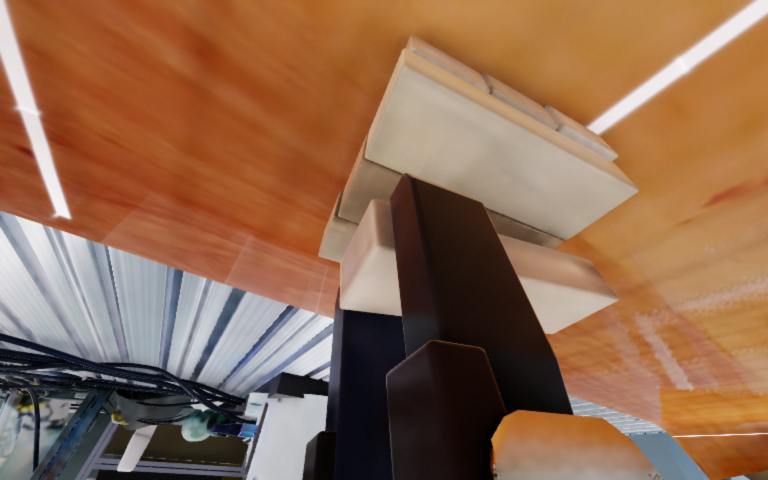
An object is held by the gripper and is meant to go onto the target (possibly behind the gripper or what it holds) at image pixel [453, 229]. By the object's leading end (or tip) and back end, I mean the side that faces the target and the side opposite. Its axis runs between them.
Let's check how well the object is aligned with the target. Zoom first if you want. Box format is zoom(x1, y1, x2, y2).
zoom(190, 0, 640, 450)
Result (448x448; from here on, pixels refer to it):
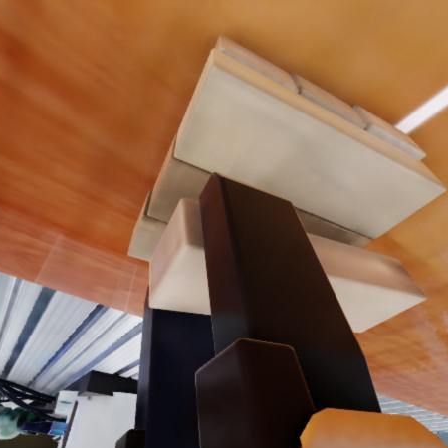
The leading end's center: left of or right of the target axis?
Right
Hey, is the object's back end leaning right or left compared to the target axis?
Right
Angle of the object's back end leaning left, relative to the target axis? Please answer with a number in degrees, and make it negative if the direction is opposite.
-8
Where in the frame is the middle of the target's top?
(262, 228)
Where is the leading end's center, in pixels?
(282, 259)
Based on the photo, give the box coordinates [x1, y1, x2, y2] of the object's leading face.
[149, 195, 398, 295]
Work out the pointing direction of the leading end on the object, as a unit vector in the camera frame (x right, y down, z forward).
[-0.10, -0.73, 0.67]
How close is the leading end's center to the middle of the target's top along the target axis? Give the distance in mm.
14.1 mm
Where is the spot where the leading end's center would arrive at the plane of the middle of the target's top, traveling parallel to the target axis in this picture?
(274, 225)
